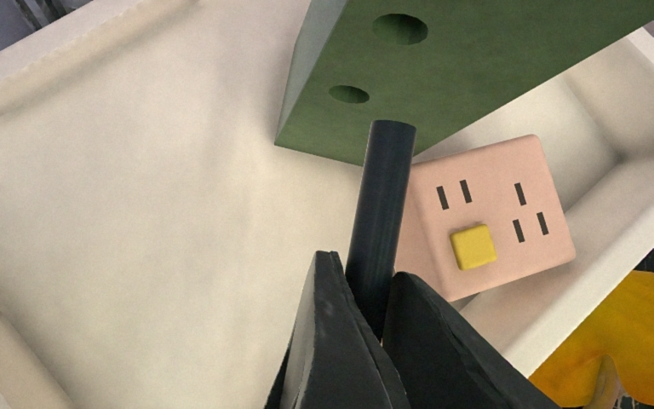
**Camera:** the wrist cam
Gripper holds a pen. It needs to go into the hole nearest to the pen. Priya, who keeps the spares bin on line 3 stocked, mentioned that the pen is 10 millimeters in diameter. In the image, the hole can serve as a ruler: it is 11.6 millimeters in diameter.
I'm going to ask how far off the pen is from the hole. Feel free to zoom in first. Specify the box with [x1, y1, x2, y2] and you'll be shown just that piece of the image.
[260, 0, 580, 320]
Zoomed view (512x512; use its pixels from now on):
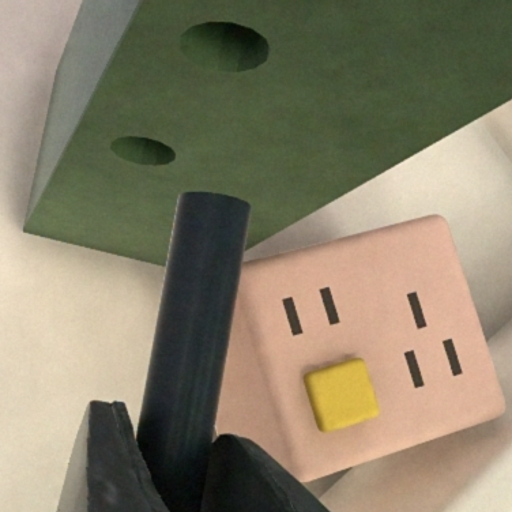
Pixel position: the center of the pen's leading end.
[214, 202]
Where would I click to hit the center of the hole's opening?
[224, 48]
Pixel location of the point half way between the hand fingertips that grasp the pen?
[189, 414]
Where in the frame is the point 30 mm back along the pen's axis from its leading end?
[176, 424]
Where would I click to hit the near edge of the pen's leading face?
[216, 192]
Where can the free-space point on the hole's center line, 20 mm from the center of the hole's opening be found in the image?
[199, 196]
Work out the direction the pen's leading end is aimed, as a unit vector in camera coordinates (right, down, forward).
[0.18, -0.98, 0.06]
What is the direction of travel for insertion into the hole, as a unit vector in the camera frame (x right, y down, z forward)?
[0.18, -0.97, 0.18]
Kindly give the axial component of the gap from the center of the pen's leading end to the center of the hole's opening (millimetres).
17.1 mm
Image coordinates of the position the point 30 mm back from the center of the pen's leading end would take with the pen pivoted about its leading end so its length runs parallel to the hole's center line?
[178, 424]
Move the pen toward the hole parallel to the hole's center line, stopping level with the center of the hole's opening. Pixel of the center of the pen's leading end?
[233, 85]
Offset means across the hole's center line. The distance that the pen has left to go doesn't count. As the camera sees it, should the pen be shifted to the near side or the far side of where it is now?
the near side
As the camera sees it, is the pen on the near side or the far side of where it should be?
the far side
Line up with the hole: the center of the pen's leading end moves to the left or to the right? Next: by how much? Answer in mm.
left, 2.0 mm
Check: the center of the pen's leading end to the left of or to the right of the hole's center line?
right
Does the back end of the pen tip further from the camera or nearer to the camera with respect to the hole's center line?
further
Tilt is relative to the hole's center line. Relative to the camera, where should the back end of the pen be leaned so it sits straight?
Toward the camera
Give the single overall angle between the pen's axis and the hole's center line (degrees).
7°
